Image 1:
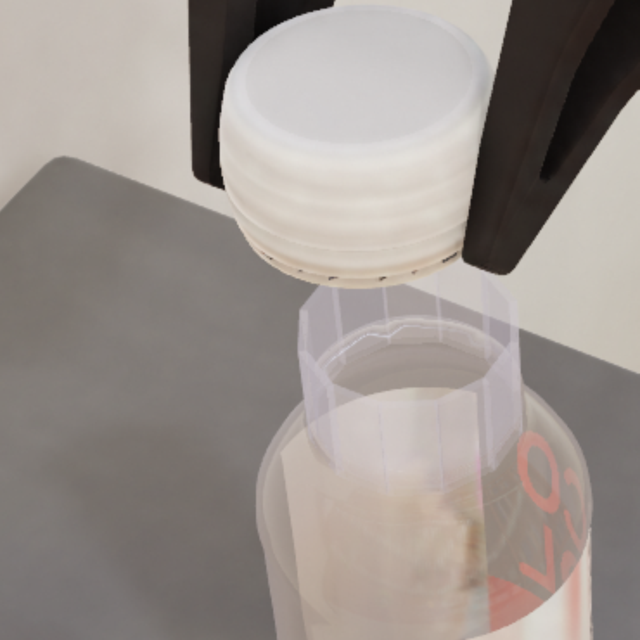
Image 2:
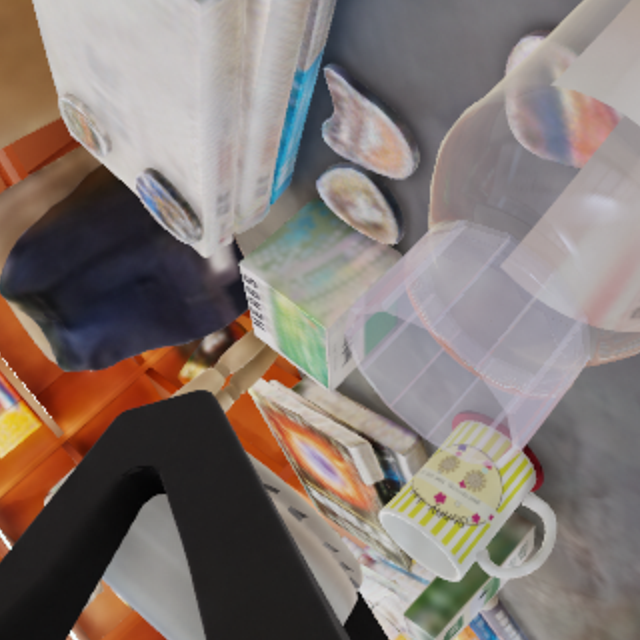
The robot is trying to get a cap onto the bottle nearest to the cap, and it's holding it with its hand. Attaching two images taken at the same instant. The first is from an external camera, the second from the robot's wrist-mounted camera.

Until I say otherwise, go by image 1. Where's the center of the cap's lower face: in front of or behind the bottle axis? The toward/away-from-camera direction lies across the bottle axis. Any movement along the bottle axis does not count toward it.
in front
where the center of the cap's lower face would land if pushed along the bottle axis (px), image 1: [378, 348]
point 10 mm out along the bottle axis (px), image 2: [388, 433]
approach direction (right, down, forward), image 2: [0.70, -0.61, 0.36]
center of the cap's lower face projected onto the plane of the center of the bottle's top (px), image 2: [397, 369]
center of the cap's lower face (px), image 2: [264, 505]
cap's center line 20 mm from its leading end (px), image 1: [359, 100]
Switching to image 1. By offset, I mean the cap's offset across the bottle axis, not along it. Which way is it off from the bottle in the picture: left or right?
Left
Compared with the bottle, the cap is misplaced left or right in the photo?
Left
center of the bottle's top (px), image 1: [407, 326]
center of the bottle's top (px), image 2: [428, 390]
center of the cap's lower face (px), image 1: [365, 207]
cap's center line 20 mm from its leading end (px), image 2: [173, 602]
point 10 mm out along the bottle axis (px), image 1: [403, 282]
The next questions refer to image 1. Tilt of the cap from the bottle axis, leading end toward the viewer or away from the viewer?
toward
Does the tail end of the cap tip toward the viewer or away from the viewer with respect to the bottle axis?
away
